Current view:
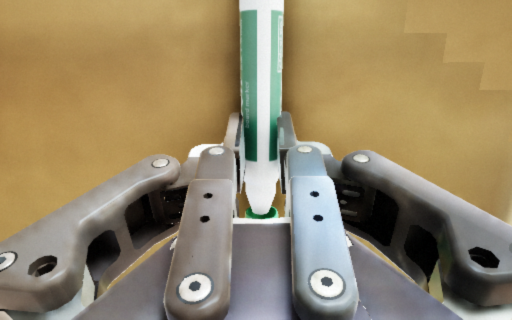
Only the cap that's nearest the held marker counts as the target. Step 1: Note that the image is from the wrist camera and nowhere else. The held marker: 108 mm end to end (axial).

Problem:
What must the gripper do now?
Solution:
It's lined up and straight, so push it straight in.

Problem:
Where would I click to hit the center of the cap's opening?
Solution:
(261, 211)

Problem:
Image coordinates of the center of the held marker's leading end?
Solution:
(260, 210)

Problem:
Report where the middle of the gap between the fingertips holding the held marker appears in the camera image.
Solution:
(260, 131)

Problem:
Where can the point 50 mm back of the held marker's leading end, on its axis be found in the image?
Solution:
(261, 109)

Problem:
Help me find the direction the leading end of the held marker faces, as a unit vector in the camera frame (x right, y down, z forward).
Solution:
[0.00, 0.95, 0.31]

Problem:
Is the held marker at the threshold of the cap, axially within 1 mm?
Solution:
yes

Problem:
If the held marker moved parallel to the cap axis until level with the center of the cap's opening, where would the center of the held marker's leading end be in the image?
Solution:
(260, 211)
